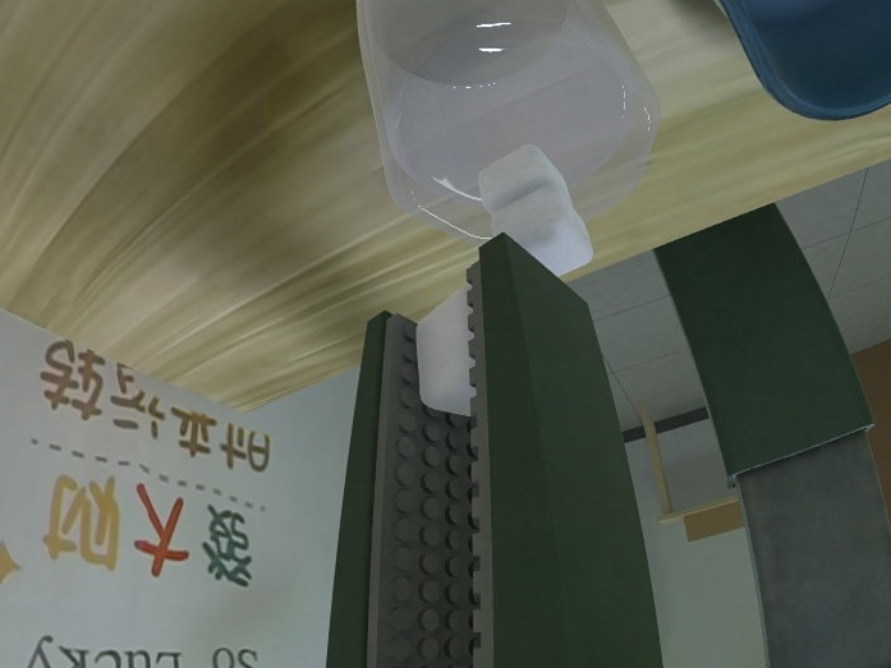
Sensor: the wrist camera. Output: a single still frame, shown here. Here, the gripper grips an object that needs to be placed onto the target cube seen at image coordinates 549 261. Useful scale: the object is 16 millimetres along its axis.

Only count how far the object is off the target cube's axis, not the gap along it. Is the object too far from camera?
No
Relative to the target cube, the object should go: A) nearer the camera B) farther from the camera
B
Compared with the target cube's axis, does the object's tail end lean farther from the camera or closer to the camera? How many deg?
0°
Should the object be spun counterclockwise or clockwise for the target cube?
Clockwise
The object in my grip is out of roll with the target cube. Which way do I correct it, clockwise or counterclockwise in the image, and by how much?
Clockwise, by 17°.
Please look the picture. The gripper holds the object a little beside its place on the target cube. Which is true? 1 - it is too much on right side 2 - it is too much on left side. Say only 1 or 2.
2
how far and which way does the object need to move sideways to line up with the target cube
16.4 mm right
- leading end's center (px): (467,309)
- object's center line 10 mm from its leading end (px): (474,363)
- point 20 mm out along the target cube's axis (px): (572,349)
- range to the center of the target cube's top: 10.0 cm
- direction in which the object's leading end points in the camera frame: [-0.08, -0.89, 0.45]
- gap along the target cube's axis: 14.4 mm
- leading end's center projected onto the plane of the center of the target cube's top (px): (457,243)
